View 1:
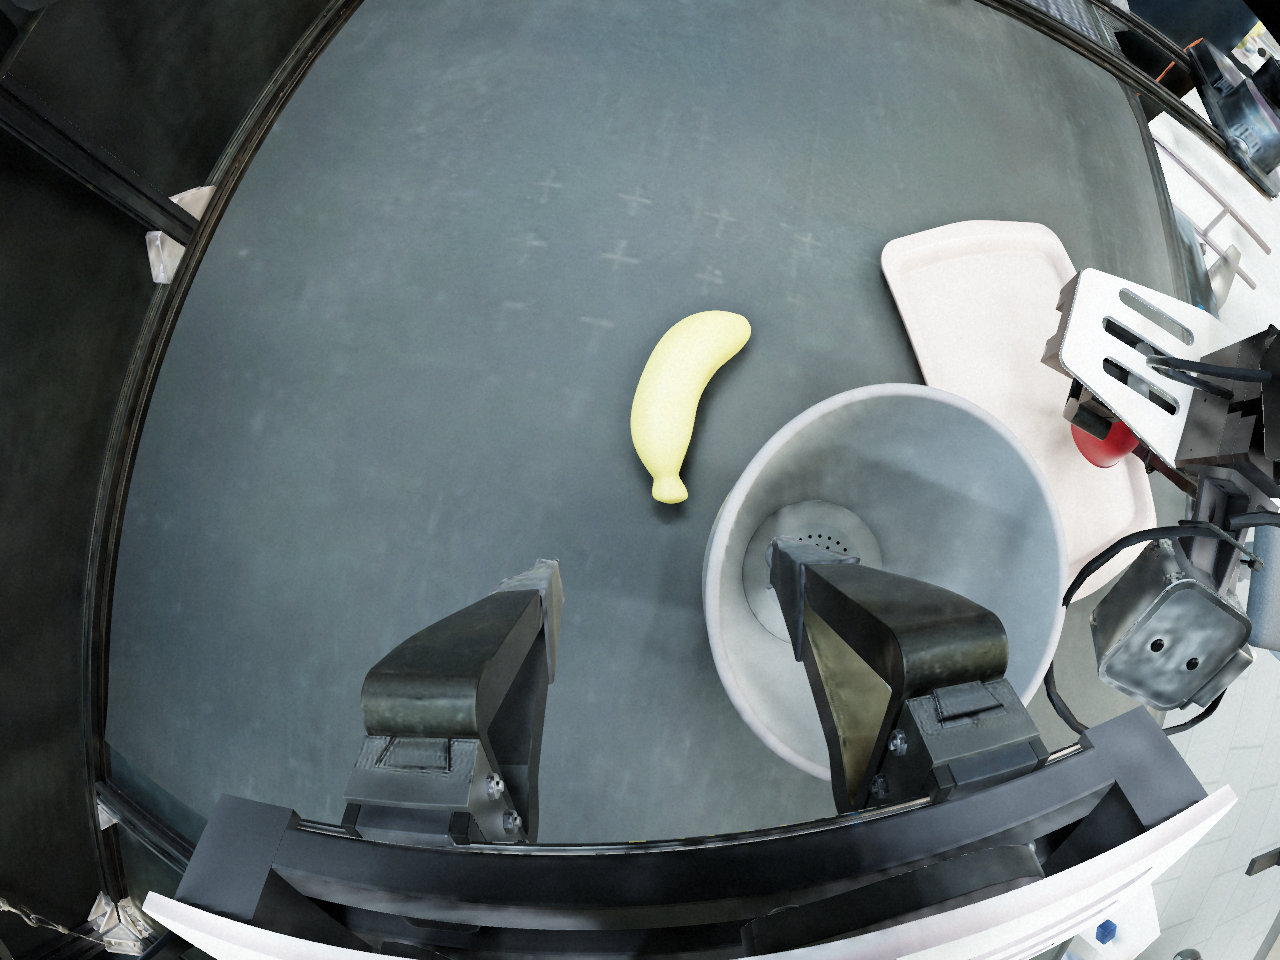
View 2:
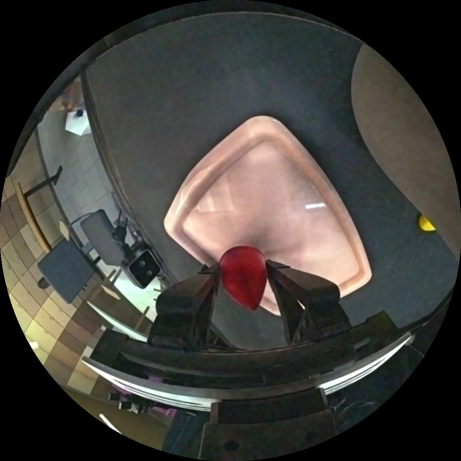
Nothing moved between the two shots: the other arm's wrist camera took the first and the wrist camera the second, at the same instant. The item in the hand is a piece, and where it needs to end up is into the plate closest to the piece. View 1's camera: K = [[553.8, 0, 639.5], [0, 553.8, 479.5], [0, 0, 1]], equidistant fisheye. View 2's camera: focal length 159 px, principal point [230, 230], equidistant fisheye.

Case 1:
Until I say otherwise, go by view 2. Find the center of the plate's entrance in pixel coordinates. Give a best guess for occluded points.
[280, 260]
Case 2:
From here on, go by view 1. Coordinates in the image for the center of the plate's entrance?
[1046, 397]
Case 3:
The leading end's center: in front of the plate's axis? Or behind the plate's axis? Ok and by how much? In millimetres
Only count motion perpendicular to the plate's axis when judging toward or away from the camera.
22 mm behind
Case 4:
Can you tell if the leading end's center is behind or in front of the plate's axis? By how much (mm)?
22 mm behind
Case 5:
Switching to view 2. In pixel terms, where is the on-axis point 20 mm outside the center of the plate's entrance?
[280, 276]
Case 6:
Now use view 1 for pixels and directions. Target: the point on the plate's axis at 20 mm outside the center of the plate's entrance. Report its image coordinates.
[1068, 388]
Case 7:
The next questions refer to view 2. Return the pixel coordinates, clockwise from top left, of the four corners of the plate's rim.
[265, 118], [369, 279], [278, 316], [164, 230]
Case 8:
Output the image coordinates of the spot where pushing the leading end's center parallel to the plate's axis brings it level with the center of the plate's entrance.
[245, 254]
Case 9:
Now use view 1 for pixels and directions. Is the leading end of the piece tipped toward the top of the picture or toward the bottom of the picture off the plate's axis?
Down
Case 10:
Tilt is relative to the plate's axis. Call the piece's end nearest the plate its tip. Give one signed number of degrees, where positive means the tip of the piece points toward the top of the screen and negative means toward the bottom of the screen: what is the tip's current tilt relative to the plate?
-10
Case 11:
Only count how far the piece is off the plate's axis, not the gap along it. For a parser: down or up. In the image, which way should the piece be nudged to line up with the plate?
up
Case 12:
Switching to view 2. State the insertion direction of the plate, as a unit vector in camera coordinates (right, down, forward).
[0.23, -0.56, 0.80]
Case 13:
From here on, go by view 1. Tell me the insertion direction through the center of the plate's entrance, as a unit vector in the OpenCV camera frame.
[0.03, 0.12, 0.99]
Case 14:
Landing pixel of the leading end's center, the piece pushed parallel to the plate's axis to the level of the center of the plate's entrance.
[1084, 435]
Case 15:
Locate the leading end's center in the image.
[1097, 431]
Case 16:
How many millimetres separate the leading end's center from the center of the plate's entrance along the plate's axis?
12 mm
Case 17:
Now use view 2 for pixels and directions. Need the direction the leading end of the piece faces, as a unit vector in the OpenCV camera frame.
[-0.02, -0.55, 0.83]
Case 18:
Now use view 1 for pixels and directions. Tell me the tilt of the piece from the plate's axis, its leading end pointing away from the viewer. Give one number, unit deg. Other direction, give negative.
+11
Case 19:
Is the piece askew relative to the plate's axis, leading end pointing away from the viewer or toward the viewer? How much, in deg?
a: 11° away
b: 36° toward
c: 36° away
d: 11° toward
a
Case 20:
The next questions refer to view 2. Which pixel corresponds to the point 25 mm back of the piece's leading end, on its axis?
[245, 284]
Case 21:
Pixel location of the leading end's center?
[243, 262]
